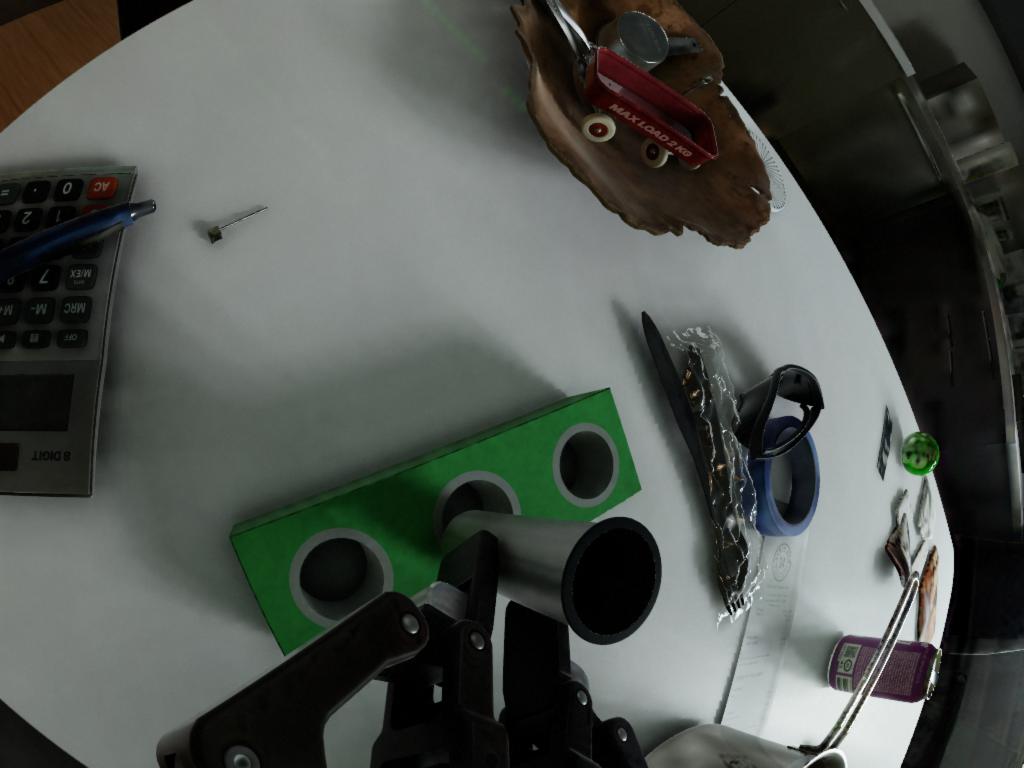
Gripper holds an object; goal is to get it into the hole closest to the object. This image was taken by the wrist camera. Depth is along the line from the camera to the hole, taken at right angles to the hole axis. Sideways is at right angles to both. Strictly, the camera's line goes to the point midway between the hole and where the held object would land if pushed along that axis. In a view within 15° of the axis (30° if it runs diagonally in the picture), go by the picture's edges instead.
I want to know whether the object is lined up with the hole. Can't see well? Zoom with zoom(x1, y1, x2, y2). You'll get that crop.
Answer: zoom(350, 330, 680, 660)
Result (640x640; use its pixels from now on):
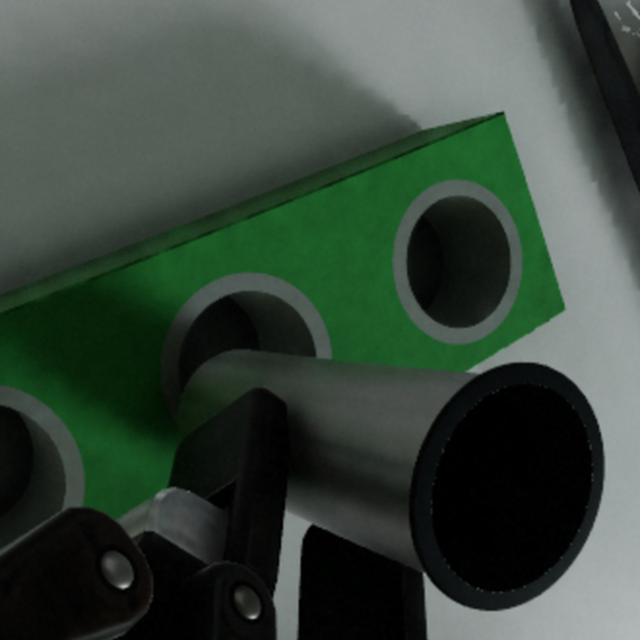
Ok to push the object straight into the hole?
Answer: Not yet. Move the object 10.2 mm up in the image and 2.8 mm farther from the camera. Then slide it straight in.
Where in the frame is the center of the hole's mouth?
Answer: [250, 366]
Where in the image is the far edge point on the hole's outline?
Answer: [314, 383]
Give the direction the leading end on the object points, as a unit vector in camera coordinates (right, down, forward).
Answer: [-0.50, 0.16, 0.85]
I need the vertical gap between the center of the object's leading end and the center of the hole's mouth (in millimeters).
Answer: 6.1
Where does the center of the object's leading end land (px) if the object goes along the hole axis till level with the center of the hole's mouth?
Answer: [226, 410]
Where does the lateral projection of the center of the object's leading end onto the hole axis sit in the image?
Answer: [263, 369]
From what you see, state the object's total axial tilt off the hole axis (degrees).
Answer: 0
